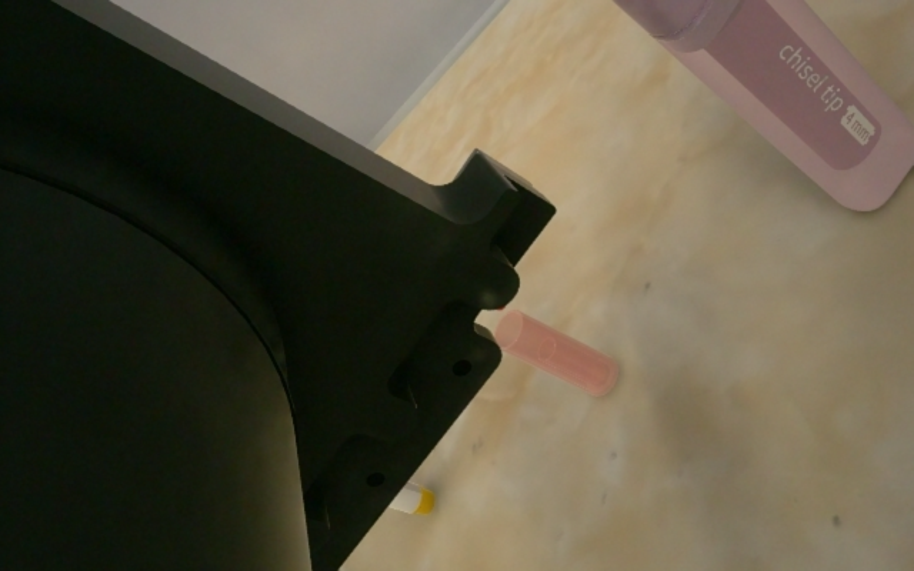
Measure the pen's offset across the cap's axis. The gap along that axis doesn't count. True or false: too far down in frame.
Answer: False
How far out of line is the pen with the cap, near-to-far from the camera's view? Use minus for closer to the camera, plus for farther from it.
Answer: -1.6 mm
